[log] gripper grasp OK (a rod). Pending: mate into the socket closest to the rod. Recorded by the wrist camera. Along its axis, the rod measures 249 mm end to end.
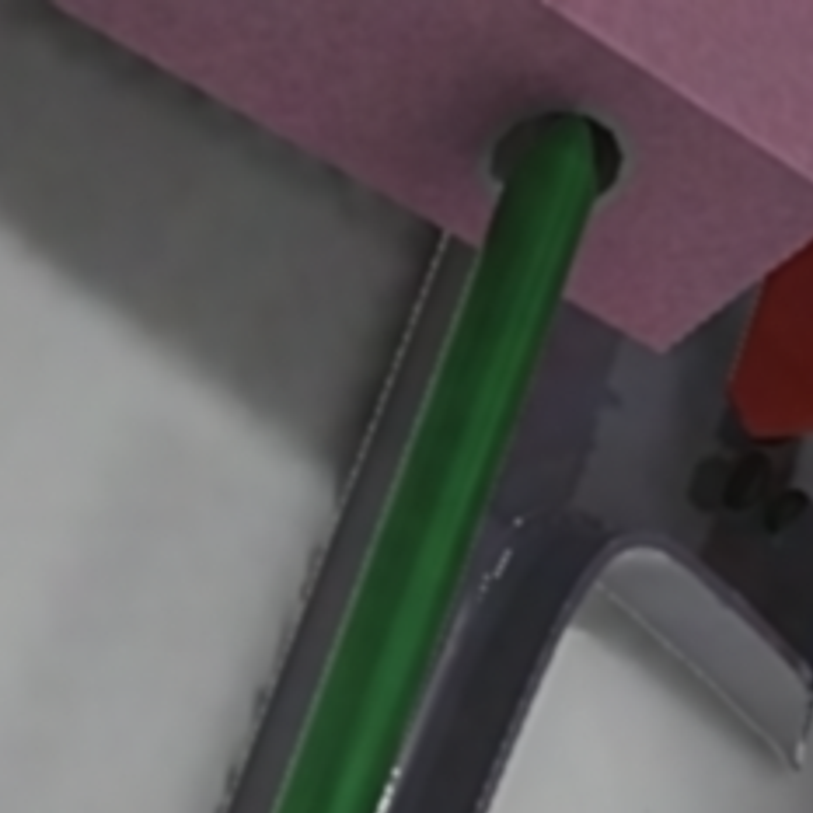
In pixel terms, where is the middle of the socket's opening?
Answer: (555, 163)
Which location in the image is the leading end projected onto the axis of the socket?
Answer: (553, 189)
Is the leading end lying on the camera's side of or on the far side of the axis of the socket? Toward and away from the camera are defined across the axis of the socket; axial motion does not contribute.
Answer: Camera's side
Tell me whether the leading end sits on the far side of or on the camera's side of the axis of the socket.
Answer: Camera's side
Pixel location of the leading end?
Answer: (573, 125)
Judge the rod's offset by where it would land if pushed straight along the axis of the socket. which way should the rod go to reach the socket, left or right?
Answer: left
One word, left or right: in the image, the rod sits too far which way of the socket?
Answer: right
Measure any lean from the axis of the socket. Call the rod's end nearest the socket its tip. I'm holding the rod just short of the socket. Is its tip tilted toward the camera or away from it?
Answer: Away from the camera.
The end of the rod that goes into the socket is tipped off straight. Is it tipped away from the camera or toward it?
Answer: away
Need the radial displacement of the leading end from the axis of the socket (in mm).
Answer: 8.5 mm
